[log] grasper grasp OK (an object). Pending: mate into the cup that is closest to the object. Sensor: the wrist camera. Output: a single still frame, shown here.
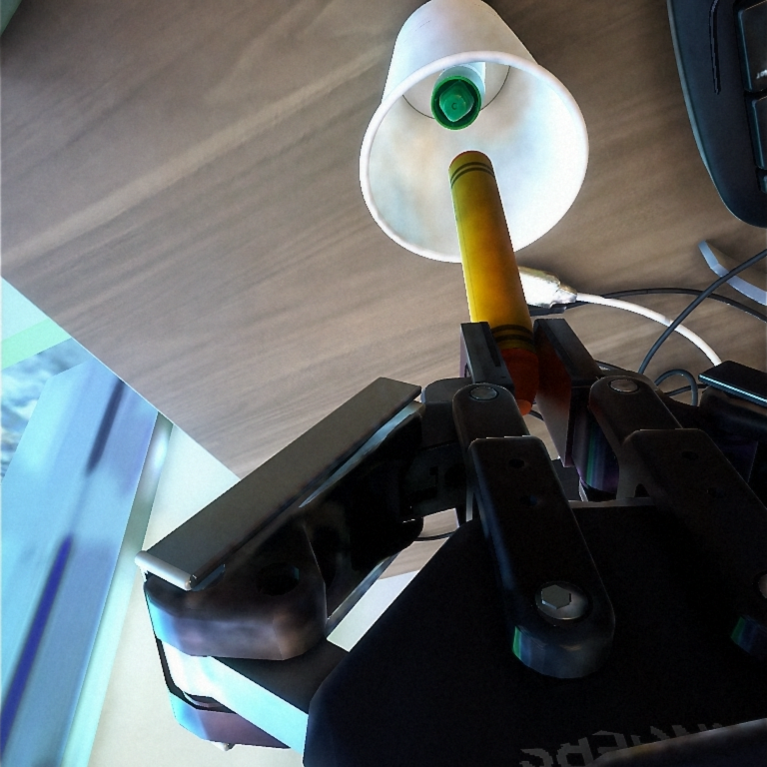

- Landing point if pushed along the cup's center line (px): (465, 144)
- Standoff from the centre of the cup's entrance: 0.0180 m
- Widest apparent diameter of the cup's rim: 215 px
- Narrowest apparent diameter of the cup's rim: 186 px
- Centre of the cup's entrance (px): (472, 171)
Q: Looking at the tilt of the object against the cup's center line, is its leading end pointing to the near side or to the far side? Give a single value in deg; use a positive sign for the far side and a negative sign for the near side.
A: +0.9
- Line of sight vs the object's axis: 30.1 degrees
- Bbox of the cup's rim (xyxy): [368, 64, 578, 256]
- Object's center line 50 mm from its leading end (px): (487, 253)
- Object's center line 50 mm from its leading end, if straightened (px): (486, 255)
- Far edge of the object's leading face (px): (473, 188)
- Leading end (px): (470, 170)
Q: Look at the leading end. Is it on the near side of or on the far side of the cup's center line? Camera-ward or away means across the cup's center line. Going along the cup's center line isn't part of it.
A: Near side
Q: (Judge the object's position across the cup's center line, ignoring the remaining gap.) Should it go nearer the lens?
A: No
